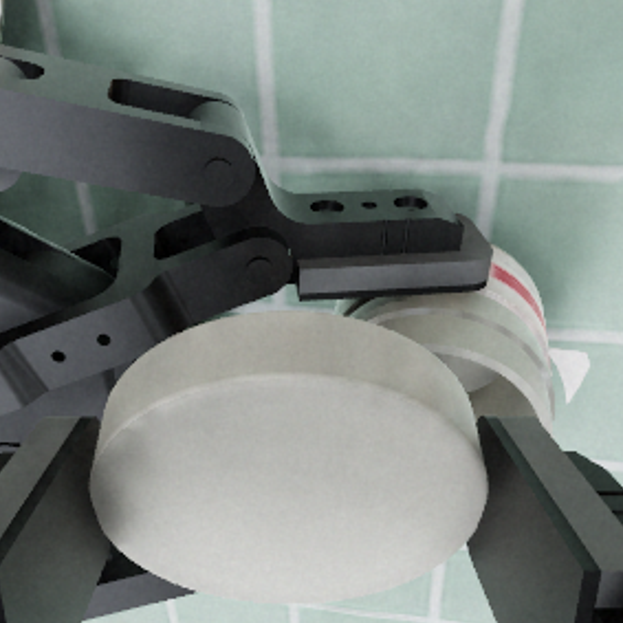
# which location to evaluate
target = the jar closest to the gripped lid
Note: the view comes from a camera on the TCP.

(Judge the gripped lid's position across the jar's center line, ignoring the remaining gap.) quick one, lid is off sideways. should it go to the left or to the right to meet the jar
to the right

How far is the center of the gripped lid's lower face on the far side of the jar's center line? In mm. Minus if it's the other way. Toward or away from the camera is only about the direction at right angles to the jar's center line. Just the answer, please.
-20.6

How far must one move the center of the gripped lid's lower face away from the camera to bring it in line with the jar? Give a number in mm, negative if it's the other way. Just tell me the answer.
+20.6

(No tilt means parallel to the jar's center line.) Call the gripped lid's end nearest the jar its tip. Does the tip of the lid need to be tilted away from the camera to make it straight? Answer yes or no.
yes

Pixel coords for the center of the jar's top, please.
(426, 444)

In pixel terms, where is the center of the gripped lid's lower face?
(287, 448)

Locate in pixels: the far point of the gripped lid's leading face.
(277, 543)

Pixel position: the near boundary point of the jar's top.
(450, 344)

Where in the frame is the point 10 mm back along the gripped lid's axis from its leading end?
(287, 505)

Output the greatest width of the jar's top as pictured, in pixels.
246

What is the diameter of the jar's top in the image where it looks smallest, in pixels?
182

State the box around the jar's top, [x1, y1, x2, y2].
[309, 342, 555, 528]

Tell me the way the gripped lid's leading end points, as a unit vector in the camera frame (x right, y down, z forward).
[0.01, -0.73, 0.69]

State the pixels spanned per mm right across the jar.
5.3

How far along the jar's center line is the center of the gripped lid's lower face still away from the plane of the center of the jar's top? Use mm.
30.5 mm

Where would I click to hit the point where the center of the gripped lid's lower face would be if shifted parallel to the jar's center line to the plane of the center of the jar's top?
(322, 335)

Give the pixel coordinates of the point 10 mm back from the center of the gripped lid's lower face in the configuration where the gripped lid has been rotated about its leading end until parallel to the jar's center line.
(272, 496)
